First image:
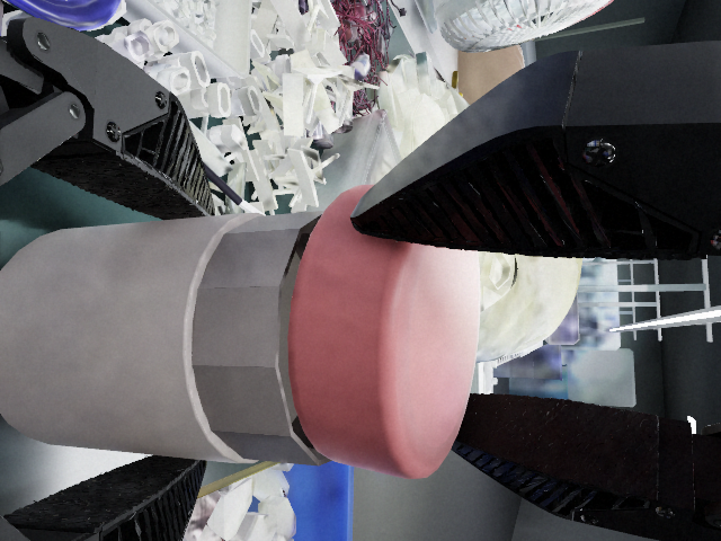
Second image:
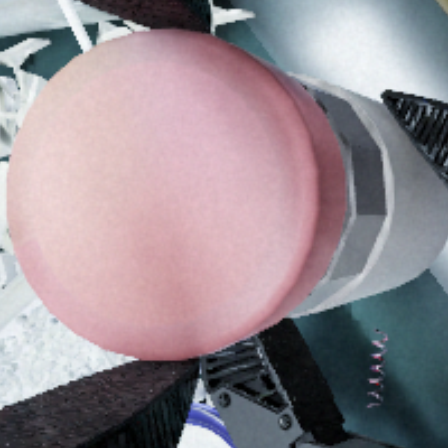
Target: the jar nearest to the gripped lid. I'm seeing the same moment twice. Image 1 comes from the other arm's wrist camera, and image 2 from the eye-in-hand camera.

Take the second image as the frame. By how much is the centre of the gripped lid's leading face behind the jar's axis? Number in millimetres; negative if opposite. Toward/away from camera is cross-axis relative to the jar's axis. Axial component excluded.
+5.1

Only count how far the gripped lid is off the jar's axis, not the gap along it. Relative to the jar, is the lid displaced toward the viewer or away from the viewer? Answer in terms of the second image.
Away from the viewer

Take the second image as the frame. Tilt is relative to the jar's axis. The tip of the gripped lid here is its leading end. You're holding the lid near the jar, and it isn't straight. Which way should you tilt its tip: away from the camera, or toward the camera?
toward

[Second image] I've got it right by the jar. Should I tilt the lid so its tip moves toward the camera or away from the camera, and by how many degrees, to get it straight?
Tip toward the camera, 7°
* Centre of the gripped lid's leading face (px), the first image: (361, 320)
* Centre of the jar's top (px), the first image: (336, 334)
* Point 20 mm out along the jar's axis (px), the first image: (402, 335)
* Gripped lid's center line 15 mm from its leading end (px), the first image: (408, 325)
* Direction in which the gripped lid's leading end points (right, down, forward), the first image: [-0.90, -0.05, 0.44]
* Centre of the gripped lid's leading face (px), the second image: (205, 194)
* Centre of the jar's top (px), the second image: (235, 193)
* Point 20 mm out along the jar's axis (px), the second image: (191, 192)
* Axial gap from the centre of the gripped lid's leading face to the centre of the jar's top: 6.5 mm
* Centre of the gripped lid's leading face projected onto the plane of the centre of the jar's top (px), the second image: (218, 194)
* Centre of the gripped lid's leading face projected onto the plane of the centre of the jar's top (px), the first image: (340, 320)

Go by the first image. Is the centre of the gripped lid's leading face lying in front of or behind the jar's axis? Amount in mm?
3.0 mm behind

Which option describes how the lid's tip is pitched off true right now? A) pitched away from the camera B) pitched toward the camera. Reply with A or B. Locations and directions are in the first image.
A

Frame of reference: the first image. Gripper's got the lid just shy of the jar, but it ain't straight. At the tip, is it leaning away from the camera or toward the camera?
Away
